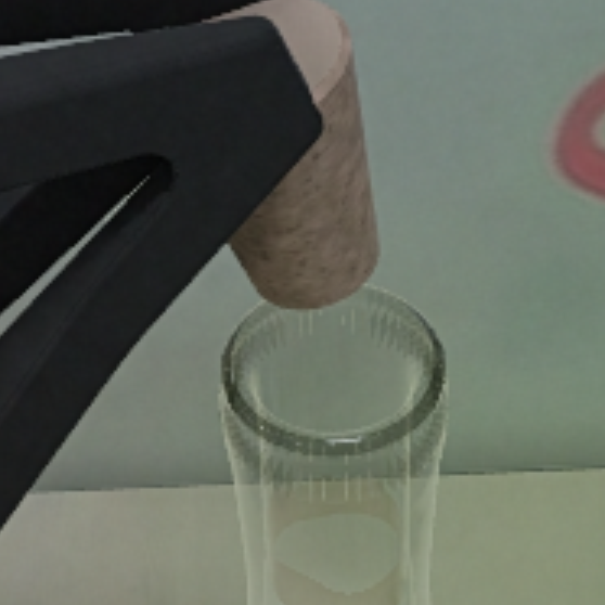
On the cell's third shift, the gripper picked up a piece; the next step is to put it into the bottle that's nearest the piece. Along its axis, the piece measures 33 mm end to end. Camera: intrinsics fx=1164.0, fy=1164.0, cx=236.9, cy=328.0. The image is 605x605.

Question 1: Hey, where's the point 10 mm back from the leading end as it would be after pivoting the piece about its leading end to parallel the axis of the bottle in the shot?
(312, 203)
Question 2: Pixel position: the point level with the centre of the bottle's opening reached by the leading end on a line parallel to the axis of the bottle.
(316, 289)
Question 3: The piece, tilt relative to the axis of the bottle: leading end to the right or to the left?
Right
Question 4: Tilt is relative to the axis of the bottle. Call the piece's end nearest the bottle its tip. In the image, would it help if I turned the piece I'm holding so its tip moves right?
No
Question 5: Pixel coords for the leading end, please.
(315, 262)
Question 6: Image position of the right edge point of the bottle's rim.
(423, 354)
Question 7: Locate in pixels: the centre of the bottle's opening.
(332, 357)
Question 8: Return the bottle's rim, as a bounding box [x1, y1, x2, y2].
[244, 293, 421, 428]
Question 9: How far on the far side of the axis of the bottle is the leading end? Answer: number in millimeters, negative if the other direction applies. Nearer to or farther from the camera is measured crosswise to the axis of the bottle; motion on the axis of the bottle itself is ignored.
+11.6
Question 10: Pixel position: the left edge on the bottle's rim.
(243, 361)
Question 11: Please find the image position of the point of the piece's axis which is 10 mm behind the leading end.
(296, 208)
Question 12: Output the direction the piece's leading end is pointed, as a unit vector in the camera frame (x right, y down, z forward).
[0.28, 0.60, 0.75]
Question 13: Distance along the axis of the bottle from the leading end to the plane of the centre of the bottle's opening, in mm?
5.0 mm
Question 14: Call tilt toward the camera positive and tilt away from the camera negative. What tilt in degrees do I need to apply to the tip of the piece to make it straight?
+2.9°
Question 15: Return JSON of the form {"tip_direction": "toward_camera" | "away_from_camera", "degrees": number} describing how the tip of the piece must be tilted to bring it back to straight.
{"tip_direction": "toward_camera", "degrees": 2.9}
